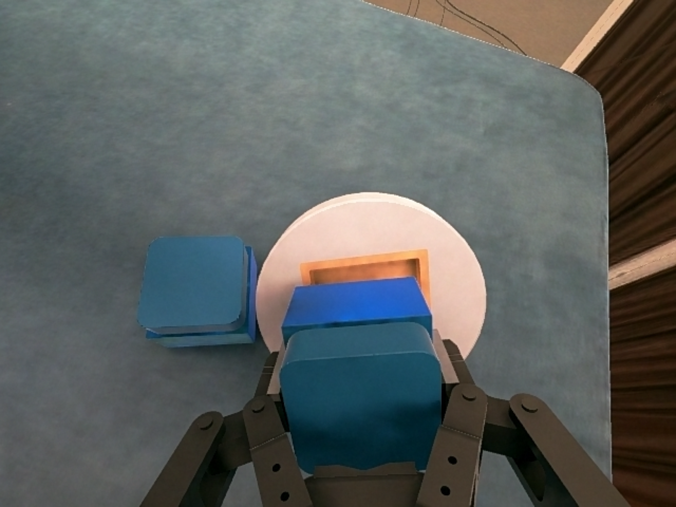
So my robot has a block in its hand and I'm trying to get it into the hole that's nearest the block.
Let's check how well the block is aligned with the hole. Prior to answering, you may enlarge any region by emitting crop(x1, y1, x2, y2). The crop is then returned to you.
crop(240, 170, 470, 400)
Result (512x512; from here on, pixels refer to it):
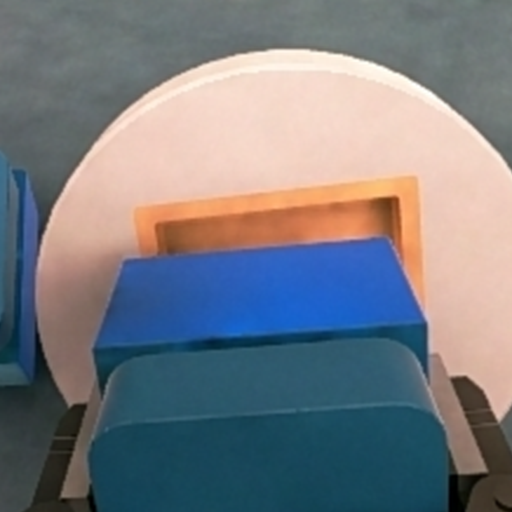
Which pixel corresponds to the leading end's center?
(266, 362)
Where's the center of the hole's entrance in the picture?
(287, 317)
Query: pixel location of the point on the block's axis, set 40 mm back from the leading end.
(271, 480)
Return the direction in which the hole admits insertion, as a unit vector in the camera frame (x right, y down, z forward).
[0.04, -0.33, 0.94]
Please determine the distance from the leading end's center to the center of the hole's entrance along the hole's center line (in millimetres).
20.6 mm
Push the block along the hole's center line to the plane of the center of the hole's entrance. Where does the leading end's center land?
(264, 320)
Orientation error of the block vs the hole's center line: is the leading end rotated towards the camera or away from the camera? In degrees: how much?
Towards, 1°
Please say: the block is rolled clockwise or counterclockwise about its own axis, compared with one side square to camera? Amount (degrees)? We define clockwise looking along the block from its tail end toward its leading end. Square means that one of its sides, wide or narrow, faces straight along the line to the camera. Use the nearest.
Counterclockwise, 3°
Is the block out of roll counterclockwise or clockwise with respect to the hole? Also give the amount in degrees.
Clockwise, 1°
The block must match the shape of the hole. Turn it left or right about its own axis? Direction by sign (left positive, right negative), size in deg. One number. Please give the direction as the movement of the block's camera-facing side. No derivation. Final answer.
1
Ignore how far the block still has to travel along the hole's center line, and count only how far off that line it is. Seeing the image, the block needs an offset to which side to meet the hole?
The right
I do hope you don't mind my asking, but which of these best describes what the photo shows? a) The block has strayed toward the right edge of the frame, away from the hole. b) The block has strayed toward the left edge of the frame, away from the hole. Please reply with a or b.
b
